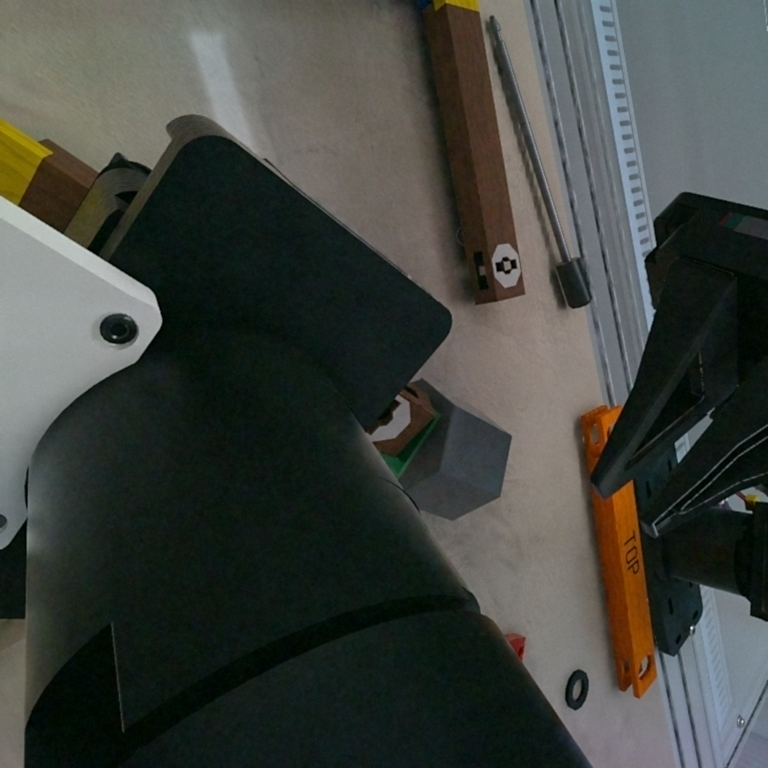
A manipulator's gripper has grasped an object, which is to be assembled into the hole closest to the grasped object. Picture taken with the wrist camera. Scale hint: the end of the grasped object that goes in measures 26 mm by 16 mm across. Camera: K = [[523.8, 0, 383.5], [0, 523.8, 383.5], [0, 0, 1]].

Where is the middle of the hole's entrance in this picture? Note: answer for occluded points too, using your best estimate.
[406, 436]

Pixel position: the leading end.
[410, 425]

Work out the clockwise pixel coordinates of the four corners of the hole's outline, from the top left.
[414, 400], [434, 419], [397, 473], [380, 451]

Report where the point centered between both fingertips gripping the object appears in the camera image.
[137, 248]

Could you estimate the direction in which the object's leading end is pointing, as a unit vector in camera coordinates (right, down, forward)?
[0.75, 0.49, 0.44]

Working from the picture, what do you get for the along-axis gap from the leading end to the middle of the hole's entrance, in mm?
4.0

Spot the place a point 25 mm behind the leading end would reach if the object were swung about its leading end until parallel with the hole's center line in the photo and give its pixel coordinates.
[365, 404]

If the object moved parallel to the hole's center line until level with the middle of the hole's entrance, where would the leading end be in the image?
[417, 428]

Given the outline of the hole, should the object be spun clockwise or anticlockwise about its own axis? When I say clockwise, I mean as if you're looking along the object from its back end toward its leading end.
anticlockwise

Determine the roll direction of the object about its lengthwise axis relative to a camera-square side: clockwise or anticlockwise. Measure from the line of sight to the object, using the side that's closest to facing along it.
clockwise

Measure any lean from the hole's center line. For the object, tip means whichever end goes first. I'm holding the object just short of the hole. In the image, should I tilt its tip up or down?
Up

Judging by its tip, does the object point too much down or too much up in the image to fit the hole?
down

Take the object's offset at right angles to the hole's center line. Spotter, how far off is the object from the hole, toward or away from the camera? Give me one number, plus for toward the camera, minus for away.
+4.4 mm

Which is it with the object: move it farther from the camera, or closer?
Move it farther from the camera, 4.4 mm.

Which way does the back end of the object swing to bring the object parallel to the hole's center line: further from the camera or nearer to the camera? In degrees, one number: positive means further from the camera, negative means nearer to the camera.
-8

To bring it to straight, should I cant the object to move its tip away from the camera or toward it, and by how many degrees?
Tip away from the camera, 8°

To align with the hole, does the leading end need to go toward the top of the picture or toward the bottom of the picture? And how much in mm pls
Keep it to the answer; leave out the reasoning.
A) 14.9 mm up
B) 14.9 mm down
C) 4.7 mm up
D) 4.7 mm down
D

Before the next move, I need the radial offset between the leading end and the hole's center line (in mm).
6.5
